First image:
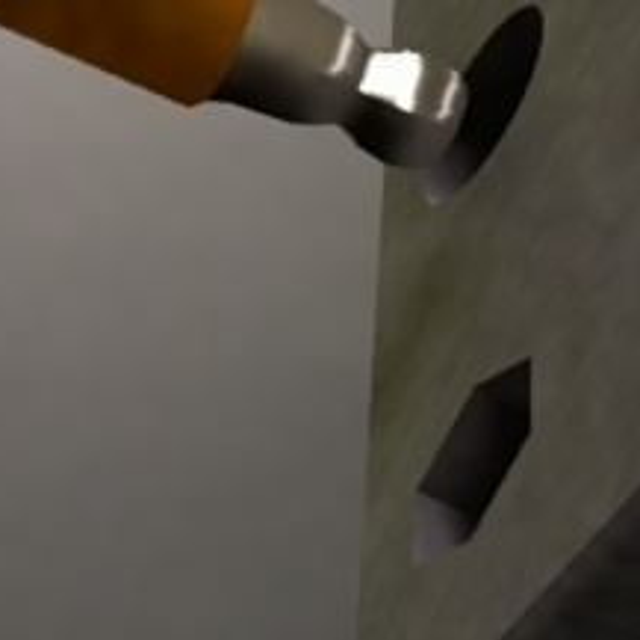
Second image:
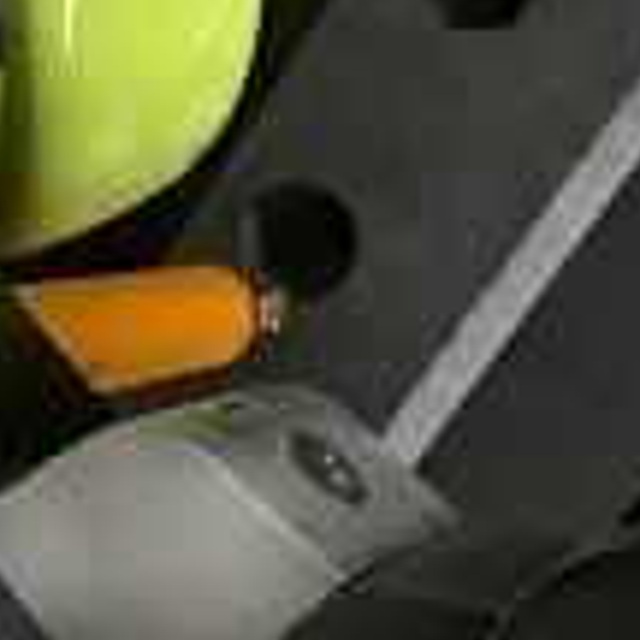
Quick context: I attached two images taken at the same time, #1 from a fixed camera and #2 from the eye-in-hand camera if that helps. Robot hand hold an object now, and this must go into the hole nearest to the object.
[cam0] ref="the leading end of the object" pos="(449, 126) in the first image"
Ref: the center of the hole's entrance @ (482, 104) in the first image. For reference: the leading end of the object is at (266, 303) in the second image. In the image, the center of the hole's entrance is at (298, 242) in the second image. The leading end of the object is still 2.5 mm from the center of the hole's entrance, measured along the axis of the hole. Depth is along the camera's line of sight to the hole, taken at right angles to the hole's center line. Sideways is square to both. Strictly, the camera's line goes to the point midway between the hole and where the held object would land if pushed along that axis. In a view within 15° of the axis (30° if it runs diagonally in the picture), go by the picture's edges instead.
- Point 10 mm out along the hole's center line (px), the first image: (300, 5)
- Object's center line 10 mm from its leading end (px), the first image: (250, 40)
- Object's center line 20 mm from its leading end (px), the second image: (153, 324)
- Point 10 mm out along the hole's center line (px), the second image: (257, 257)
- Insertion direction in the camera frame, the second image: [0.36, -0.18, 0.92]
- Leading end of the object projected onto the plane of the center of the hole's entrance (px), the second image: (276, 299)
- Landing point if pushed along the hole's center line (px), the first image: (494, 151)
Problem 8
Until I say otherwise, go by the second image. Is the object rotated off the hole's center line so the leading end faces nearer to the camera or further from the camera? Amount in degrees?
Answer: 3 deg nearer
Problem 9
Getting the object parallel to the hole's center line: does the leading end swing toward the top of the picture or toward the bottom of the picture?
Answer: Up
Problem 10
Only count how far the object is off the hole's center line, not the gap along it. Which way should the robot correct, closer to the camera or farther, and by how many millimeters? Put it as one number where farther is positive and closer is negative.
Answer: -3.7 mm
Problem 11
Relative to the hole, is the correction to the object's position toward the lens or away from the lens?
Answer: Toward the lens
